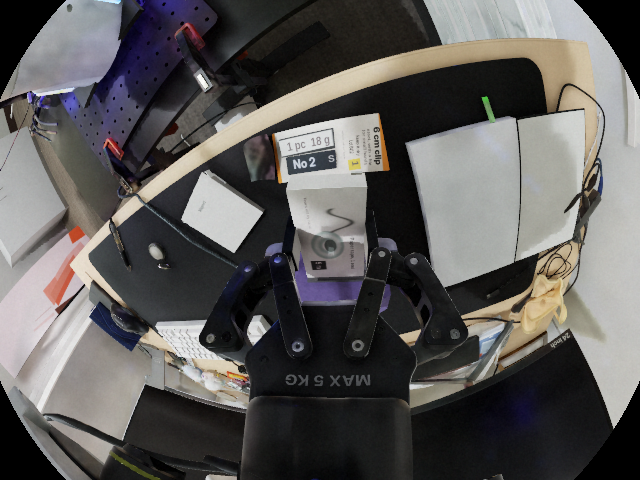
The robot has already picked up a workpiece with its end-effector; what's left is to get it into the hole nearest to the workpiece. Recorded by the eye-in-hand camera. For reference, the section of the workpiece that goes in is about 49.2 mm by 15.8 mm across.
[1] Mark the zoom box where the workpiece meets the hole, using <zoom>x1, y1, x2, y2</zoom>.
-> <zoom>250, 170, 410, 330</zoom>
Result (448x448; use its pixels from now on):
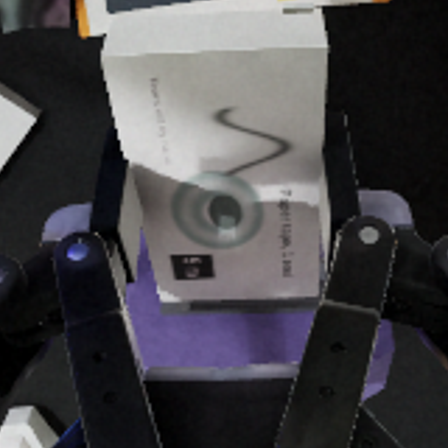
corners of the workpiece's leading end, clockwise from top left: (164, 262), (314, 256), (318, 297), (161, 302)
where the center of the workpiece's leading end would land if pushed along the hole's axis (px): (240, 292)
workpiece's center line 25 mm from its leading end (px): (234, 229)
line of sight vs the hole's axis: 34.1°
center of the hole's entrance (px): (255, 286)
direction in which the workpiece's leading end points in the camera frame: [0.10, 0.68, 0.73]

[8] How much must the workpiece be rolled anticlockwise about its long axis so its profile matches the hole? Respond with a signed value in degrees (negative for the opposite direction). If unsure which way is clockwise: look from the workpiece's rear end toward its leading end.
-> -0.9

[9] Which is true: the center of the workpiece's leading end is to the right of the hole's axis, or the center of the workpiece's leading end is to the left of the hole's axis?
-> left

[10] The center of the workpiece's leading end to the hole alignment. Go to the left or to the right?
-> right
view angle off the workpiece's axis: 35.7°
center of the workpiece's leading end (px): (239, 279)

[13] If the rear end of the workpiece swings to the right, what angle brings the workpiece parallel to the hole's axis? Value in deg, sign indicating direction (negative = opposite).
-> -0.8

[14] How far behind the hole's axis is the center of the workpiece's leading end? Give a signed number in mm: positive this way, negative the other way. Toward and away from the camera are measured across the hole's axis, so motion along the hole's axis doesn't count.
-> -1.6
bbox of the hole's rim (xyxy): [176, 262, 334, 310]
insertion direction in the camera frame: [0.11, 0.66, 0.74]
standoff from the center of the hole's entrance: 7.1 mm
